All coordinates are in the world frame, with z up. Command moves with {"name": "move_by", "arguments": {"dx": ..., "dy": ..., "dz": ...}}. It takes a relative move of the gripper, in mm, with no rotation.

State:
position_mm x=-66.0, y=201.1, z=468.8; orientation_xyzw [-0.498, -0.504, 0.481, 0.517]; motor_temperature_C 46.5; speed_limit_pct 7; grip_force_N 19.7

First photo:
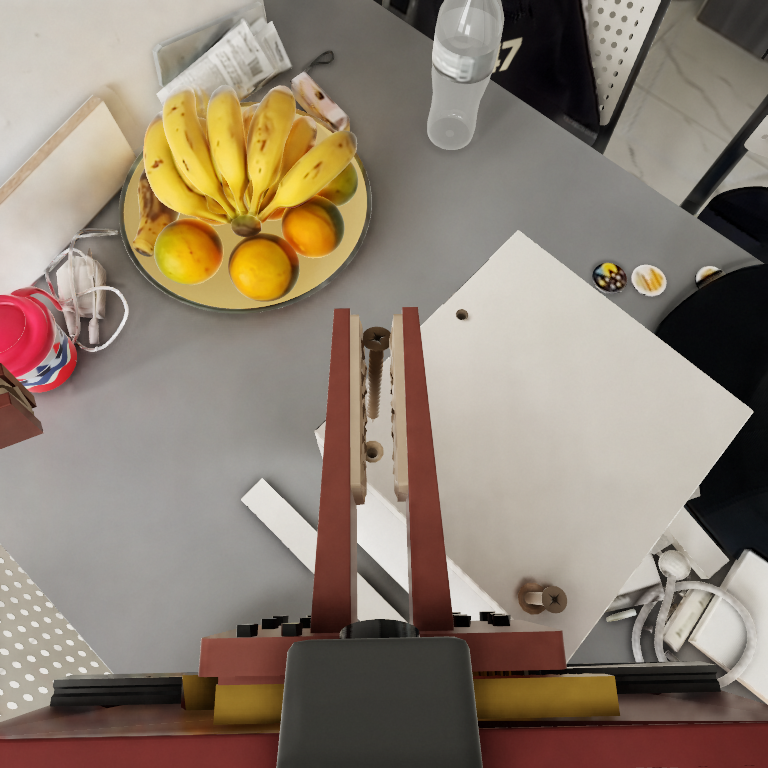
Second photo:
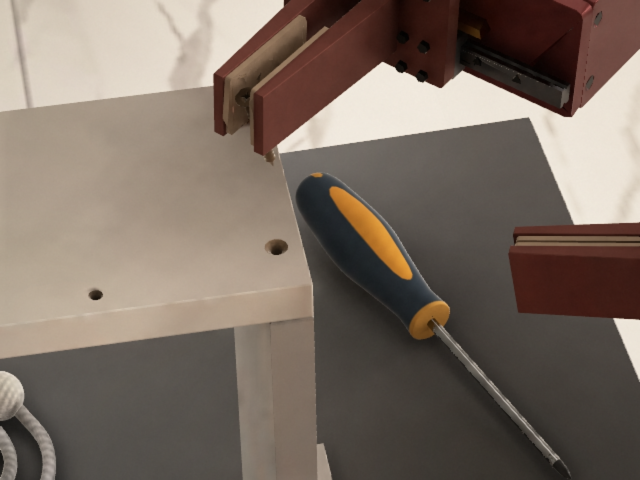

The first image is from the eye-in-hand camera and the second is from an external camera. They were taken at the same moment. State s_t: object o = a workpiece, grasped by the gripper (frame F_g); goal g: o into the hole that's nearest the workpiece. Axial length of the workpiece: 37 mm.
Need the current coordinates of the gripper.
x=-66.0, y=201.1, z=468.8
